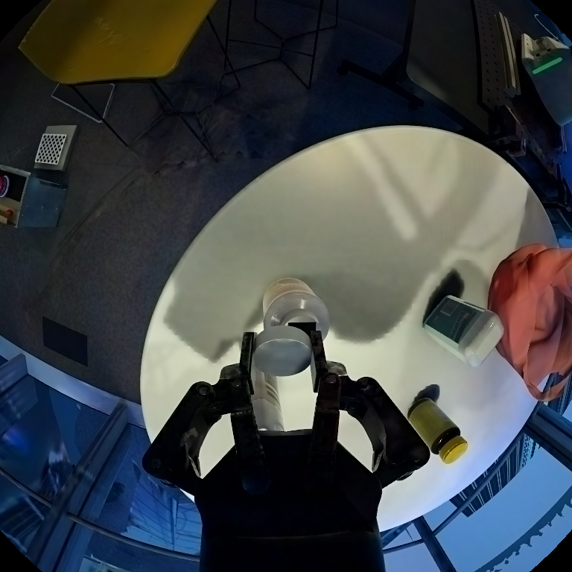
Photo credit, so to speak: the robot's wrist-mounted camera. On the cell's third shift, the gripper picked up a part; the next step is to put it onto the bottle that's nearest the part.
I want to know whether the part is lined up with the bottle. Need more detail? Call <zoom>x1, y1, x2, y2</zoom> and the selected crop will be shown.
<zoom>200, 290, 350, 440</zoom>
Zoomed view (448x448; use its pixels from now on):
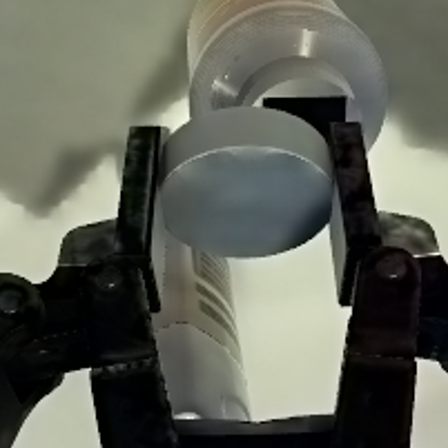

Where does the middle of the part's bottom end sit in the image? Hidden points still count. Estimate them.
(245, 167)

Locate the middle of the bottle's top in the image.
(303, 136)

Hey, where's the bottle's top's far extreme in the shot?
(318, 189)

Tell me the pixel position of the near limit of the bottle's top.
(287, 79)

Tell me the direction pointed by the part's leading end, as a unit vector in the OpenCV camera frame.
[-0.04, -0.57, 0.82]

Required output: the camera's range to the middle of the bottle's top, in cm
19.4 cm

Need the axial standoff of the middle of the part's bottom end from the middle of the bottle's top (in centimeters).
1.53 cm

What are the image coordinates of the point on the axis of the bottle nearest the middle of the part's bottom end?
(313, 161)

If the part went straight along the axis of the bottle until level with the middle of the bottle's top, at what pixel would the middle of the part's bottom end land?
(239, 141)

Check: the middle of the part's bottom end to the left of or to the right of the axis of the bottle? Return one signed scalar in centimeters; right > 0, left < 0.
-1.55

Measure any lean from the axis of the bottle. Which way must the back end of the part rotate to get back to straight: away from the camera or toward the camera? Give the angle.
Toward the camera, 22°

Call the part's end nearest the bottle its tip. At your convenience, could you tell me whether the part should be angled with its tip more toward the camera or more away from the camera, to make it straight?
Away
